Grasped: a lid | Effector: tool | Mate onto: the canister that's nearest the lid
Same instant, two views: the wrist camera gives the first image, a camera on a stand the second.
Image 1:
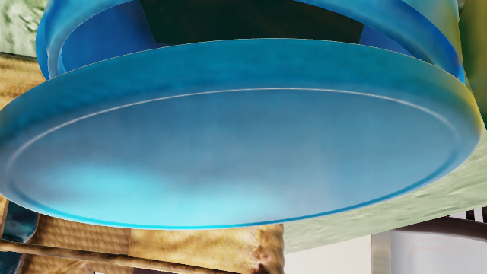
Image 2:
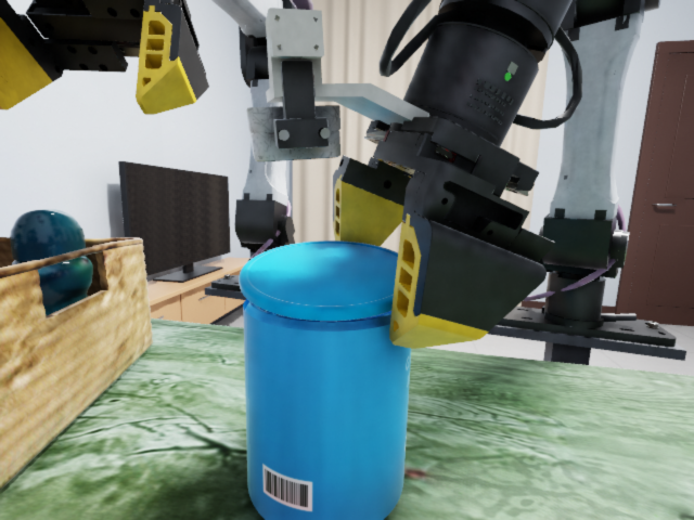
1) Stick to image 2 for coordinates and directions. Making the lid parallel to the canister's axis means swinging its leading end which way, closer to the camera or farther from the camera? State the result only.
Closer

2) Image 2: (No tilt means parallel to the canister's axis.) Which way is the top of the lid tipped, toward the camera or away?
toward

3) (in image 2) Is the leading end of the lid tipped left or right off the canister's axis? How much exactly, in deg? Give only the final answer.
1.0 degrees right

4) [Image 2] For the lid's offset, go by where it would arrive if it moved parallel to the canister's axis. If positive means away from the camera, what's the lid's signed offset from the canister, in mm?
+0.6 mm

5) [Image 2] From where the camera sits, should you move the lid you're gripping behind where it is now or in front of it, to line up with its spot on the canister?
In front
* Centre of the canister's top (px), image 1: (243, 118)
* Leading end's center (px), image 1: (235, 162)
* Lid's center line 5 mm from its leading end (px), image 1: (237, 184)
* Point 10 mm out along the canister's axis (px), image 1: (238, 157)
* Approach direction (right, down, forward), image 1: [0.12, -0.90, 0.42]
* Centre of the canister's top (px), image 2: (329, 295)
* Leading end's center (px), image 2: (330, 275)
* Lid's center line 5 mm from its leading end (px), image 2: (330, 267)
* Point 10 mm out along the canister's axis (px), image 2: (329, 278)
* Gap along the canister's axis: 11.6 mm
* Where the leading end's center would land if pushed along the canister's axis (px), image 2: (330, 295)
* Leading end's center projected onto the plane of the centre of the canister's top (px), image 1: (241, 117)
